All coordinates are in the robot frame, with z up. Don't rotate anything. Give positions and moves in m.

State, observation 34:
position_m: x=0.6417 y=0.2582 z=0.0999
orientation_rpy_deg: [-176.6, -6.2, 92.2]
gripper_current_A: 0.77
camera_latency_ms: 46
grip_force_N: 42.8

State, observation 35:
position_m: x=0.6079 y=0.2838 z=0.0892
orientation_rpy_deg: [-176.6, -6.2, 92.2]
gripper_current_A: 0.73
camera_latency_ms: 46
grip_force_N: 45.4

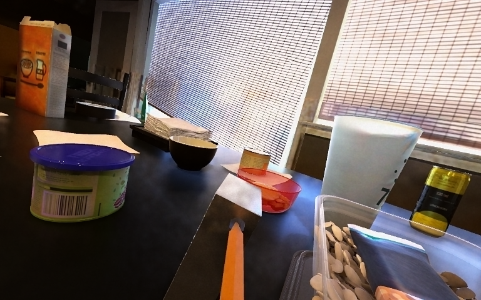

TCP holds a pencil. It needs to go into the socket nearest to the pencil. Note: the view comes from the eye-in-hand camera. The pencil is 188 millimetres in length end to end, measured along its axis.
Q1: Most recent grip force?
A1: 45.4 N
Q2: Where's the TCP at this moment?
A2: x=0.6079 y=0.2838 z=0.0892
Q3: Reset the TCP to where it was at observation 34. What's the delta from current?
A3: x=0.0338 y=-0.0256 z=0.0107
